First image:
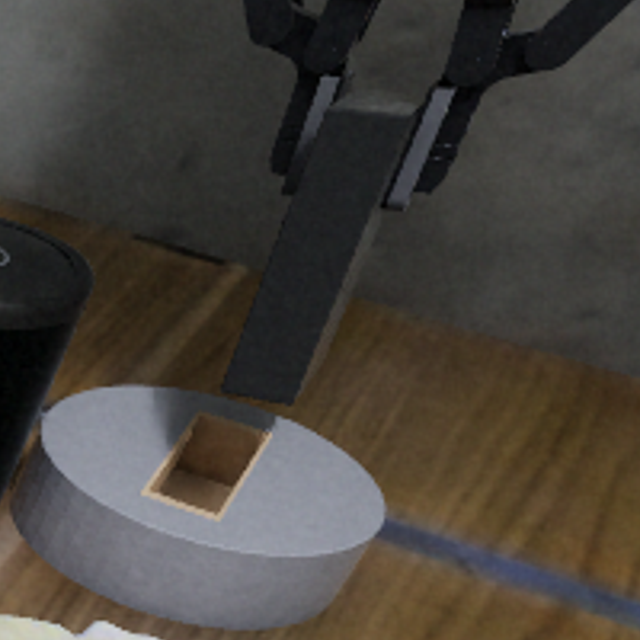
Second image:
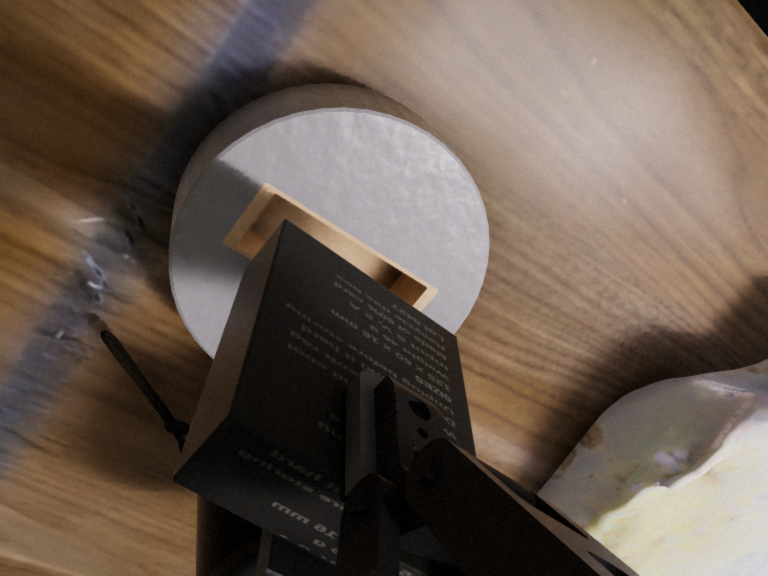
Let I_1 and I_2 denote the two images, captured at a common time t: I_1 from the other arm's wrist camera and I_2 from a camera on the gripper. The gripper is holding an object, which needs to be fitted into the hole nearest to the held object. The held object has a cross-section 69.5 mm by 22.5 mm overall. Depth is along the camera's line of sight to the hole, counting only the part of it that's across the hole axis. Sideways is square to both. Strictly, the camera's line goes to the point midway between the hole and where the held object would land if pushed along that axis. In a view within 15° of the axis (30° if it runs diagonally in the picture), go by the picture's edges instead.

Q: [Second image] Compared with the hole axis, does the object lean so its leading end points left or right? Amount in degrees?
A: Right, 11°
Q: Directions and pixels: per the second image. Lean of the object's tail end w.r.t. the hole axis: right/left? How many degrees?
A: Left, 11°
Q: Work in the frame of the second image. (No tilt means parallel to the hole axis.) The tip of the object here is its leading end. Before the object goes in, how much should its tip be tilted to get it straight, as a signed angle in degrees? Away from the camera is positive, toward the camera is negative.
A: -3°
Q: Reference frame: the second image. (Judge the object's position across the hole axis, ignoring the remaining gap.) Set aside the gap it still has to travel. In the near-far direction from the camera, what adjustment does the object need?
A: Move it farther from the camera.
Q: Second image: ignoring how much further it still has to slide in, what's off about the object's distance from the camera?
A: it's too close
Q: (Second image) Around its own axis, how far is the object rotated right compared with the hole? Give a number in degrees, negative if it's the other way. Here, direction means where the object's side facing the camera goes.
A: 0
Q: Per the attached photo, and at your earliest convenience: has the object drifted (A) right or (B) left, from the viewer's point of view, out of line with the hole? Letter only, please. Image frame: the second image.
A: A
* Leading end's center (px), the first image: (272, 377)
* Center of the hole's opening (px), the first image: (208, 463)
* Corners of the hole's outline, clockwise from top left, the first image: (200, 416), (266, 437), (217, 514), (148, 490)
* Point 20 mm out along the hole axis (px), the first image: (234, 416)
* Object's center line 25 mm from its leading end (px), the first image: (300, 307)
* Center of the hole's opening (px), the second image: (336, 267)
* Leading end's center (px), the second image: (354, 303)
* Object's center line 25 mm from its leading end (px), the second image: (351, 347)
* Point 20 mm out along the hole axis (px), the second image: (344, 294)
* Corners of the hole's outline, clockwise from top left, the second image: (274, 192), (427, 287), (389, 333), (235, 246)
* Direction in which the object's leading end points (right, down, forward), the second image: [0.00, -0.50, 0.87]
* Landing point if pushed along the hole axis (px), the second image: (337, 253)
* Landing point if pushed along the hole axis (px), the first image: (224, 464)
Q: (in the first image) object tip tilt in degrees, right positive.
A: 7
